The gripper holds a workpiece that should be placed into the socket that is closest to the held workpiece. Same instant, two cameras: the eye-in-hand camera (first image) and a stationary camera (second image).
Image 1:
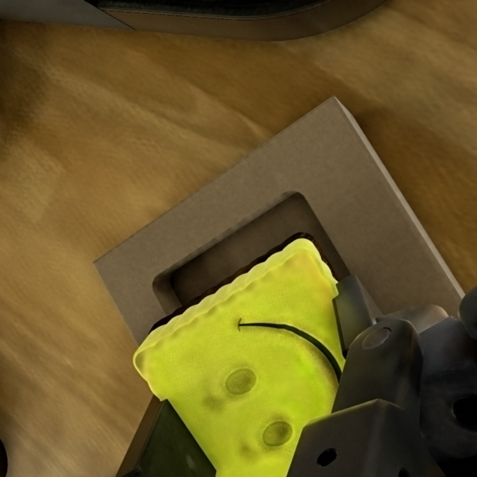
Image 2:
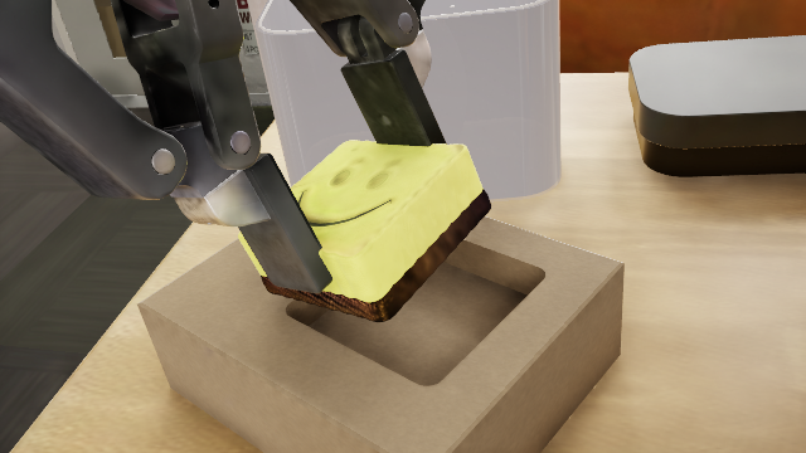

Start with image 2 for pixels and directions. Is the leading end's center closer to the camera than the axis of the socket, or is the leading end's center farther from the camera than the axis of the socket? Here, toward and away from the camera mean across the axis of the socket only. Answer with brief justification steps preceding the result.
Image 2: leading end at (378, 249), socket at (414, 291)
Image 1: leading end at (278, 358), socket at (266, 319)
Let g be the gap along the axis, d the offset away from image 2's camera, and s the offset to the right in image 2
s ≈ -8.7 mm
In image 2 it looks 13.5 mm out along the axis: 0.78 g + 0.62 d + 0.02 s = 13.5
In image 1 it looks 10.4 mm across the axis (down is positive): 0.67 d - 0.75 s = 10.4
Solving: g = 12.9 mm, d = 5.8 mm
Answer: Farther
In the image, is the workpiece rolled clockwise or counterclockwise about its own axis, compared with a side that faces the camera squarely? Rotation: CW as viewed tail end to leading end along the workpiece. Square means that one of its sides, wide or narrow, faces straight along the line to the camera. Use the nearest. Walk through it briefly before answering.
Across its leading end, its midline runs from (319, 308) to (429, 197)
Square to the camera, that would run from (297, 289) to (457, 210)
So it's rolled about 34° counterclockwise
Answer: Counterclockwise
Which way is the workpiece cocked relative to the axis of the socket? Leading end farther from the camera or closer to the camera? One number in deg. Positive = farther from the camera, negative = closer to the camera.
-3
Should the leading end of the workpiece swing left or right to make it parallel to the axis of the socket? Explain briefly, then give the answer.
Leading end at (378, 249)
20 mm back along its center line: (350, 193)
If it were straight, that would be at (367, 190)
The difference has a component of 17.9 px left
At about 3.64 px/mm, that's 17.9 / 3.64 = 4.9 mm
Its tail end leans asin(4.9 / 20) = 14° that way, so its leading end points right
Answer: Left
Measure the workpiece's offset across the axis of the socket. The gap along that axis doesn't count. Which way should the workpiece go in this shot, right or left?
It should go right.
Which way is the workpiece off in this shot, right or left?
It's off to the left.
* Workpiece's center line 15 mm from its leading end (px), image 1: (276, 381)
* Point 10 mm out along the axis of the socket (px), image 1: (255, 326)
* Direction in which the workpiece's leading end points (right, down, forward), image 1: [0.11, -0.17, 0.98]
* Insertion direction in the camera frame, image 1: [0.33, -0.06, 0.94]
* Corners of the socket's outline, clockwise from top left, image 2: (278, 311), (402, 217), (551, 271), (431, 391)
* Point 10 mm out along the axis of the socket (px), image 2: (411, 264)
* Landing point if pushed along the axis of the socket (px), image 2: (383, 284)
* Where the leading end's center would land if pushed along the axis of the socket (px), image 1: (290, 346)
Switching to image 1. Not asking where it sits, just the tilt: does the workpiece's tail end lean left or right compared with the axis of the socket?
Right
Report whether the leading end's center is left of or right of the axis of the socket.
Right
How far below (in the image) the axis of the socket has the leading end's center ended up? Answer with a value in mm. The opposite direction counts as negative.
7.5
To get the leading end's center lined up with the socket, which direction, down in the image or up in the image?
Up
